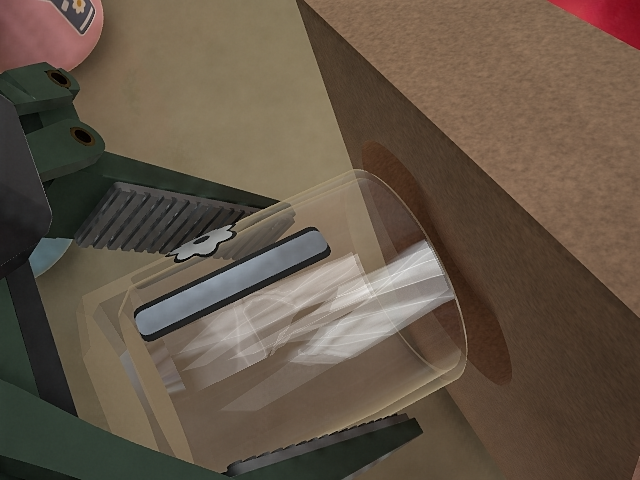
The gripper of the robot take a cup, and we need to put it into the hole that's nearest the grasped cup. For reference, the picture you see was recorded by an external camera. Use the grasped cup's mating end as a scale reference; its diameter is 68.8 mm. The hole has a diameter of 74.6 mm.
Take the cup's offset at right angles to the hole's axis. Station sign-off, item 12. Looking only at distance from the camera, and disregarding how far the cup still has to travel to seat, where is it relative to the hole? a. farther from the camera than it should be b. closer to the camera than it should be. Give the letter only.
a
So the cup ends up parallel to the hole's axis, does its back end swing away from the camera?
Yes
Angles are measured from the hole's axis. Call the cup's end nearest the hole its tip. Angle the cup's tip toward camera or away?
toward
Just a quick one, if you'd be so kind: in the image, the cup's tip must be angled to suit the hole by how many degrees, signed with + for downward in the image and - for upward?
-2.4°
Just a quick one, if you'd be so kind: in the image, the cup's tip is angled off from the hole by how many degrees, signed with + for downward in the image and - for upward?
+2.4°
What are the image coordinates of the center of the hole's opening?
(428, 262)
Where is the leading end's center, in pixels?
(398, 274)
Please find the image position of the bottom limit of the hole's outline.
(499, 385)
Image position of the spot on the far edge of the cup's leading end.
(371, 289)
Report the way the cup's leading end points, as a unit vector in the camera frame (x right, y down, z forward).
[0.88, -0.41, 0.23]
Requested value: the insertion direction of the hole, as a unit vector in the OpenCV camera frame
[0.88, -0.48, 0.06]
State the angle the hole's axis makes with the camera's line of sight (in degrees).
78.3
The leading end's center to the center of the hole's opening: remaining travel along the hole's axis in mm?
6.2 mm
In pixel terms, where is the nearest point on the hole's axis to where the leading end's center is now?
(409, 273)
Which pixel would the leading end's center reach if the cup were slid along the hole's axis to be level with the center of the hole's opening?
(416, 264)
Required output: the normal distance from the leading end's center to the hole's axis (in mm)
16.6
